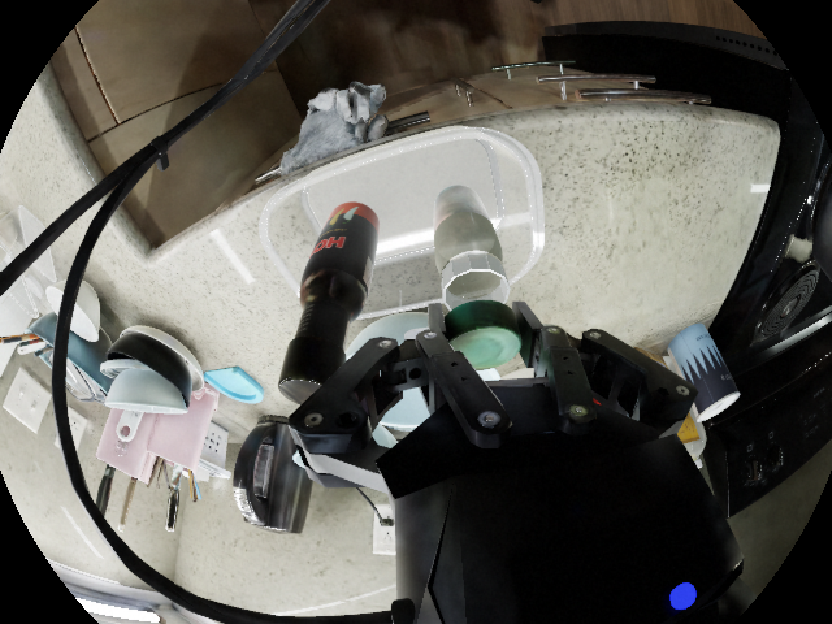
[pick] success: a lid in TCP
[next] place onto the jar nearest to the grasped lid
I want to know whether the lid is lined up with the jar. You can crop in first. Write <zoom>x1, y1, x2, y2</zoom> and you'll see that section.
<zoom>400, 220, 560, 380</zoom>
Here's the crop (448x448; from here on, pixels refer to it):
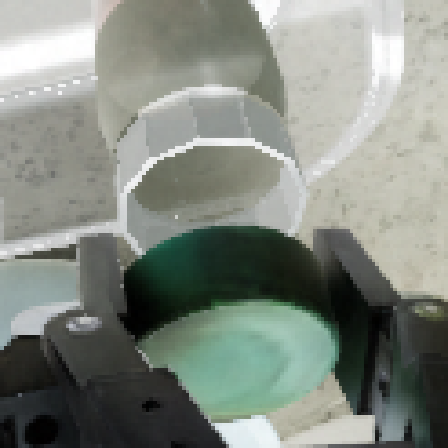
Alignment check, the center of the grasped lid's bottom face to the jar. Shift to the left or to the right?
right
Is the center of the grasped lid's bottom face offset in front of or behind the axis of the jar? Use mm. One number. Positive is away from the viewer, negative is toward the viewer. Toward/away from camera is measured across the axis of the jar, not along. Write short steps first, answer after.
Leading end at (217, 295), jar at (213, 211)
Gap along the axis ≈ 9.4 mm
Pushed straight on, it lands at (211, 259)
Its miss has a component of 47.7 px away from the viewer
Scale that way ≈ 3.52 px/mm
Offset = 47.7 / 3.52 = 13.6 mm
Final answer: 13.6
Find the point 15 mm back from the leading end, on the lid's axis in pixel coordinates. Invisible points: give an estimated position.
(228, 358)
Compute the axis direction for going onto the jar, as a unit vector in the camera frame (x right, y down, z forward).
[0.00, -0.73, 0.68]
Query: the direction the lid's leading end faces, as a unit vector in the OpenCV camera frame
[0.00, -0.75, 0.66]
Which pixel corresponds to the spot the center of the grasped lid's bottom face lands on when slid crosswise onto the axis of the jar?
(220, 246)
